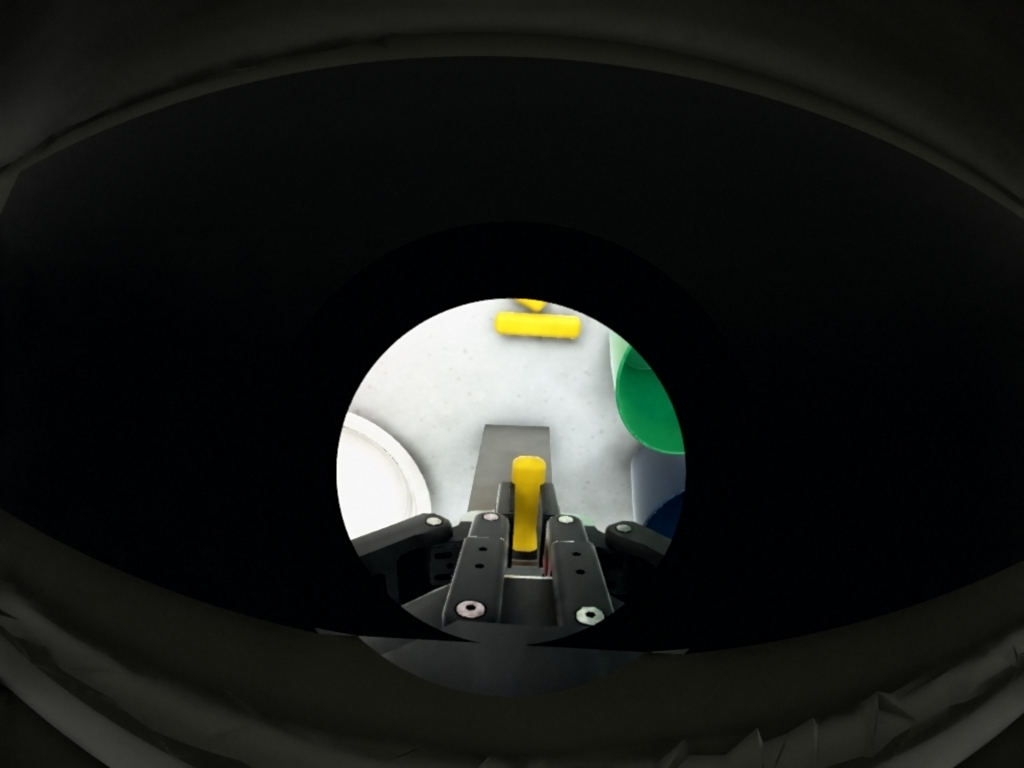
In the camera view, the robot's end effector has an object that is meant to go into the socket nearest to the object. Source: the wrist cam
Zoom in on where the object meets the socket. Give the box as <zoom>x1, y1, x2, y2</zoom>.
<zoom>400, 400, 570, 570</zoom>
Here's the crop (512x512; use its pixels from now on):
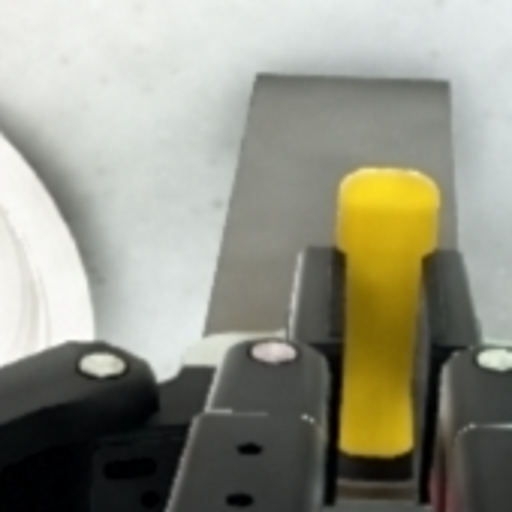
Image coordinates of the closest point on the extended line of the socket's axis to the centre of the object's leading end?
(375, 438)
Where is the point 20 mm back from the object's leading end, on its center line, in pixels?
(380, 335)
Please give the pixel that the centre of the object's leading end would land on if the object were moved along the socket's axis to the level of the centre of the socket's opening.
(370, 462)
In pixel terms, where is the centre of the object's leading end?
(371, 446)
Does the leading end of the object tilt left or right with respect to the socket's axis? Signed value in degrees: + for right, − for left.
-1
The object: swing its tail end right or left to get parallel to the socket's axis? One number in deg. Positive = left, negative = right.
1
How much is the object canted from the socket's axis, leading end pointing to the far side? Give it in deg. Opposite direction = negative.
-8
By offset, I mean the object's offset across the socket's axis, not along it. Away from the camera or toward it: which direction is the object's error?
Toward the camera.
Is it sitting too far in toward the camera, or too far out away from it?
Too far in toward the camera
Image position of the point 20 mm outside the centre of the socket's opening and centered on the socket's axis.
(379, 358)
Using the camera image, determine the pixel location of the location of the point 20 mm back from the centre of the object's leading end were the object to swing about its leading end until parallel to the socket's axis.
(376, 346)
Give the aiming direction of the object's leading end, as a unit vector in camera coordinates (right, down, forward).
[-0.05, 0.96, 0.27]
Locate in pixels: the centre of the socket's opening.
(374, 455)
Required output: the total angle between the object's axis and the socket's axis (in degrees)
8
